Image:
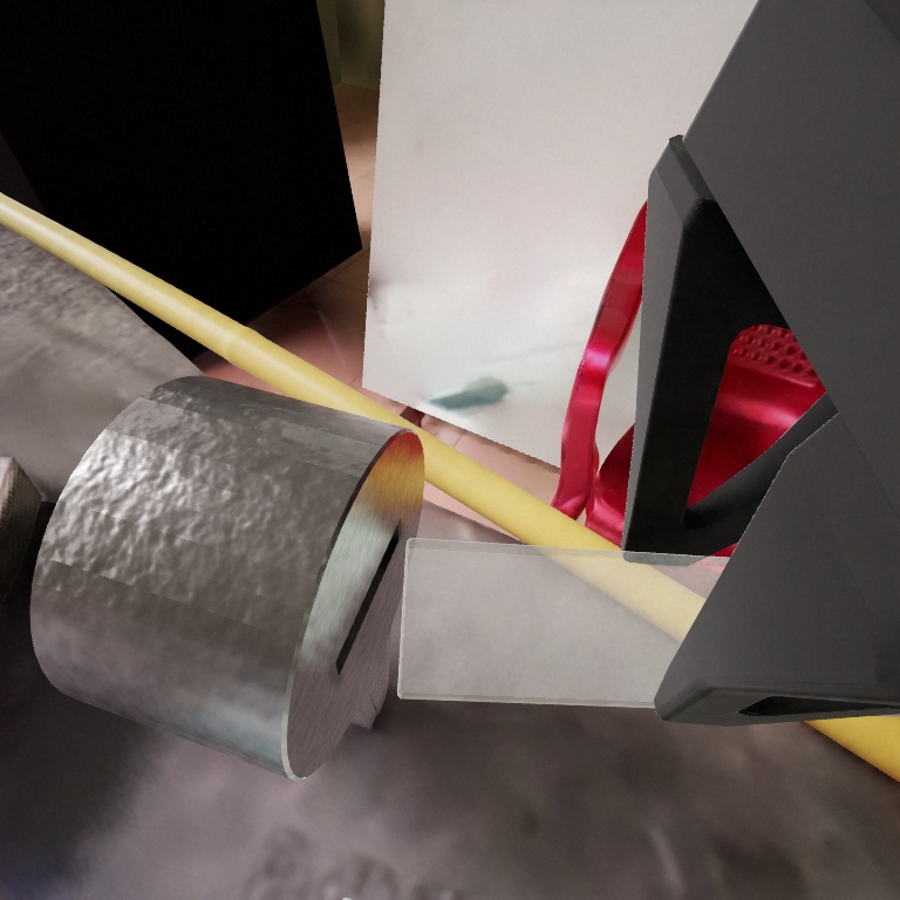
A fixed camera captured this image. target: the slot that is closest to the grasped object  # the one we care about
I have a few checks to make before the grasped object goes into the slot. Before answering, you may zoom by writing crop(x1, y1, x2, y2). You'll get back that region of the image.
crop(280, 390, 770, 880)
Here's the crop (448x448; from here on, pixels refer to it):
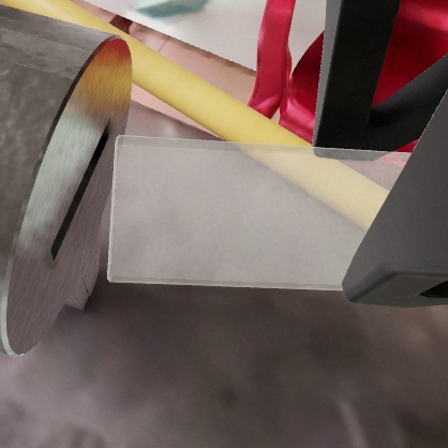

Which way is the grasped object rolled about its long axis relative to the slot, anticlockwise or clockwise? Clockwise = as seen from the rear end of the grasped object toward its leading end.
anticlockwise

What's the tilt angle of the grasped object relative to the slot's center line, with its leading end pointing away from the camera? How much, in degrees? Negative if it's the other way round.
-12

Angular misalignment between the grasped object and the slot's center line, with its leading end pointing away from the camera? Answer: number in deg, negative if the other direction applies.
-12

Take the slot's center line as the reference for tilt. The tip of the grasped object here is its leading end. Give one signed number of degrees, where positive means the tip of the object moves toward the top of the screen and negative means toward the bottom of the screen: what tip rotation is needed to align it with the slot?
14

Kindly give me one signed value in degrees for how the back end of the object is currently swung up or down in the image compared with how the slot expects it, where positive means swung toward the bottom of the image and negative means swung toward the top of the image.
-14°

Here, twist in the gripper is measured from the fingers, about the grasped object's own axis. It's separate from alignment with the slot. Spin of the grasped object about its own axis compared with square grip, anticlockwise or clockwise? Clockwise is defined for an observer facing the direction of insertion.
anticlockwise

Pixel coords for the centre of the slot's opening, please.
(82, 187)

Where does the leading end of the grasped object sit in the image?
(111, 204)

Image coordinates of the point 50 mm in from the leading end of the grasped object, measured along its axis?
(345, 216)

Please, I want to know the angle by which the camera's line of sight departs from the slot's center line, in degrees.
77°

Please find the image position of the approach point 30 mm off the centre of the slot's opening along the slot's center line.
(222, 230)

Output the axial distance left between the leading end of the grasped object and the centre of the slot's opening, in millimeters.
7.1 mm

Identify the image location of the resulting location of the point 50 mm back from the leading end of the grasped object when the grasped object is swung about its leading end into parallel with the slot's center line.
(358, 282)

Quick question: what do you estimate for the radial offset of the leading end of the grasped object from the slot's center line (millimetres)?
1.6 mm
